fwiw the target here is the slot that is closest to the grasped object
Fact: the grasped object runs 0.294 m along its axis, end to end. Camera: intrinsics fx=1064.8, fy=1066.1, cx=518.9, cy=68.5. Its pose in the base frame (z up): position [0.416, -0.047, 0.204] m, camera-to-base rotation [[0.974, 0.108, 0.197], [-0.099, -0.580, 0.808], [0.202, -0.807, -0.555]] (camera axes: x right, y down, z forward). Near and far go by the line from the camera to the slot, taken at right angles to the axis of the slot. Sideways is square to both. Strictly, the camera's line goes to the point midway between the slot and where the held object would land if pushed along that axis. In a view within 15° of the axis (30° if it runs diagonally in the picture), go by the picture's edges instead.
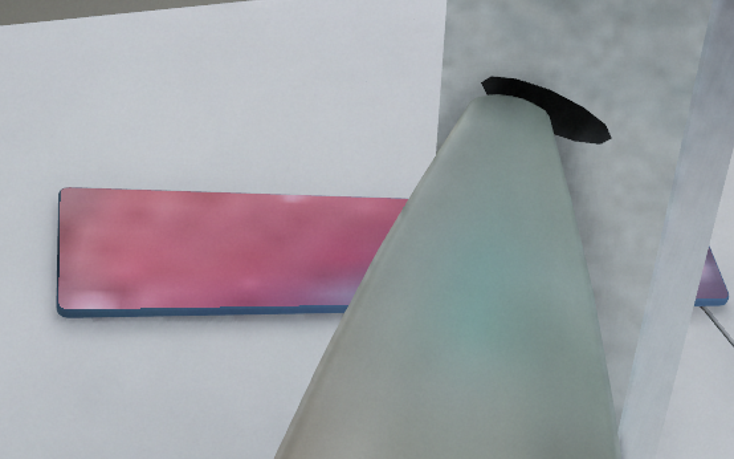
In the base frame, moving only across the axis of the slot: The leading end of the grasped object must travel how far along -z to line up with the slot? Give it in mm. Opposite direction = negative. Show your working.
Move right ≈ 2.8 mm, along [0.80, -0.48, -0.36]
Move to the far side ≈ 0.9 mm, along [-0.31, 0.18, -0.93]
z: 2.8 × -0.36 + 0.9 × -0.93 = -1.8 mm
So: 1.8
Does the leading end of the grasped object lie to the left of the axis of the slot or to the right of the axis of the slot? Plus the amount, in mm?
2.8 mm left
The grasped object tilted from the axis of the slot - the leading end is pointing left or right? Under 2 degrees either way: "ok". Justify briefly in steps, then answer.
Leading end at (510, 102)
30 mm back along its center line: (472, 356)
If it were straight, that would be at (317, 316)
The difference has a component of 141.7 px right
At about 15.51 px/mm, that's 141.7 / 15.51 = 9.1 mm
Its back end leans asin(9.1 / 30) = 18° that way, so its leading end points left
So: Left
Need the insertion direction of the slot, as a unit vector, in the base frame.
[0.51, 0.86, 0.00]
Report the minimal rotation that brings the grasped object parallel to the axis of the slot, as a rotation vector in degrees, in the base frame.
[2, -1, -20]
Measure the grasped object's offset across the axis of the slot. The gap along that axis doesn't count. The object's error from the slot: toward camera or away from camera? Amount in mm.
Toward camera, 0.9 mm.
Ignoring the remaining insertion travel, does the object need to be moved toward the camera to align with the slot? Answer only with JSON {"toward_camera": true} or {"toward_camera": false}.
{"toward_camera": false}
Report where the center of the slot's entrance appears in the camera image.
(545, 110)
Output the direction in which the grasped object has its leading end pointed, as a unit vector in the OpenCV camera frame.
[0.08, -0.51, 0.85]
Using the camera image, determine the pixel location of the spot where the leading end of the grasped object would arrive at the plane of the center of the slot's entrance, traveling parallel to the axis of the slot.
(527, 83)
